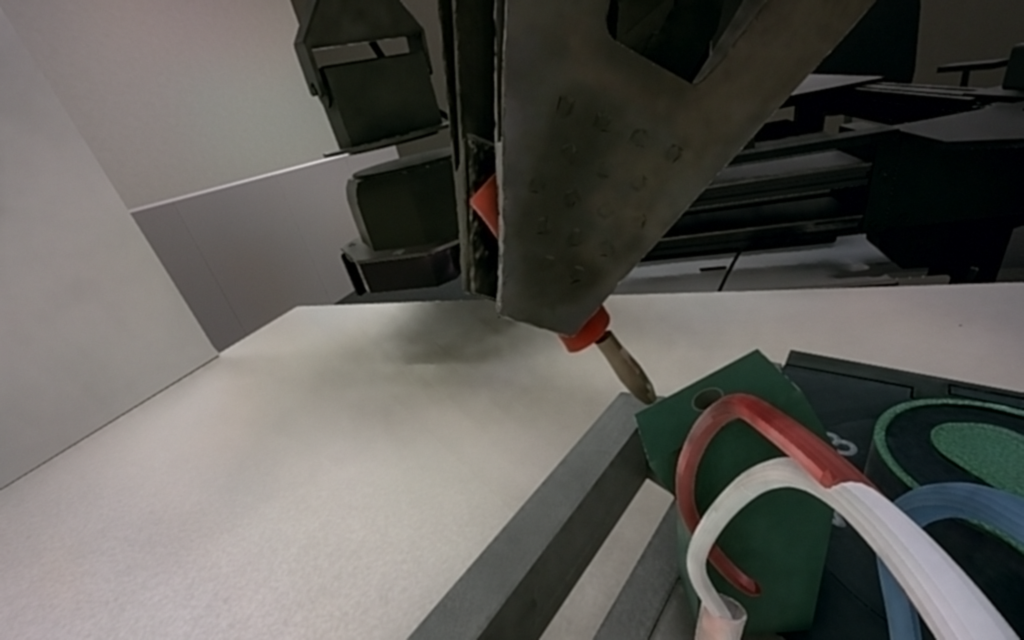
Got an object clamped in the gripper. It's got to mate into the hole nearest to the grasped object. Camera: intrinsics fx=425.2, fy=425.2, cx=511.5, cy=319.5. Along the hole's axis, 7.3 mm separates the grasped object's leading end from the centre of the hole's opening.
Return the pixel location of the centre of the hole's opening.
(707, 399)

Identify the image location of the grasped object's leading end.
(650, 400)

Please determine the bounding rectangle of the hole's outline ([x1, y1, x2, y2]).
[693, 388, 721, 410]

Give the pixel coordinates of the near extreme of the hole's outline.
(713, 406)

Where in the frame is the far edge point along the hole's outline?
(701, 392)

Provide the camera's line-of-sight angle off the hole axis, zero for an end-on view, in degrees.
52°

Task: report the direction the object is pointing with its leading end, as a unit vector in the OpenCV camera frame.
[0.59, 0.76, 0.27]

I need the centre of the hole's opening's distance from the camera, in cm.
8.3 cm

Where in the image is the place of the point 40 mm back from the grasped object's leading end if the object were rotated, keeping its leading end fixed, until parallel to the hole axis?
(507, 205)

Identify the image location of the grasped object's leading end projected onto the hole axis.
(686, 369)

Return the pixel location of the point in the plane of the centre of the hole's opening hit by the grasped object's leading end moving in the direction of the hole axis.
(672, 429)

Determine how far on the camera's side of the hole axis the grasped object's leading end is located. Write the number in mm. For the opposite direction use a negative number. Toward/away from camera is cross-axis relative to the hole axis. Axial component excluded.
2.2

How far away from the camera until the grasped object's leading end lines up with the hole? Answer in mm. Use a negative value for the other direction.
2.2
